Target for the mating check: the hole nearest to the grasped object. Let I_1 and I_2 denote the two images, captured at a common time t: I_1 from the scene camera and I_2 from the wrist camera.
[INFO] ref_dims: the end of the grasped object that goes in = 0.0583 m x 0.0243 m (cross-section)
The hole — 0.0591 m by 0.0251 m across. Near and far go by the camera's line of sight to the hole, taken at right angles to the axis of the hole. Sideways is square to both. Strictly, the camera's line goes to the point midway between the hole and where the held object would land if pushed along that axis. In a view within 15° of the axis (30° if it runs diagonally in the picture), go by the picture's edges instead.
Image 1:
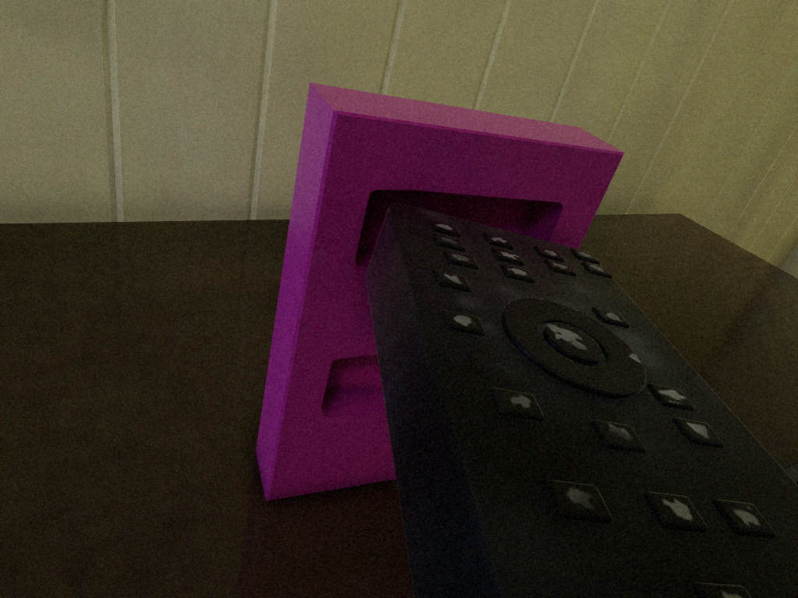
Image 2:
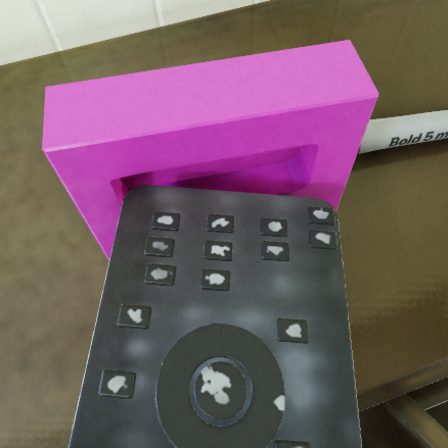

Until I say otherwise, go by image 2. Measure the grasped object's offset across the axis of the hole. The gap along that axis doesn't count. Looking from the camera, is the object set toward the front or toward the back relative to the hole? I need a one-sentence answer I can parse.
It is set toward the back.
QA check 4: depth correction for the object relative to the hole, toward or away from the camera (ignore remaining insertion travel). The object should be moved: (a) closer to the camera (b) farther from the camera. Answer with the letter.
a
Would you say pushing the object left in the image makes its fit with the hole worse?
No
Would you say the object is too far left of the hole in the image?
No
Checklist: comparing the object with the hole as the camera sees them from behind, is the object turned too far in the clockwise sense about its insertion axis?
Yes
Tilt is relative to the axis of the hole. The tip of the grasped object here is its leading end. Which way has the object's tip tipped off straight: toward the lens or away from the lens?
Away from the lens, by 2°.
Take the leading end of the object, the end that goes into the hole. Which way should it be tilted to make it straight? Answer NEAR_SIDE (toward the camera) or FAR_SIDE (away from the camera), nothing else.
NEAR_SIDE
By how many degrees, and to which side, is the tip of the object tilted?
14° to the right
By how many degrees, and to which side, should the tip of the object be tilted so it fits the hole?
14° to the left
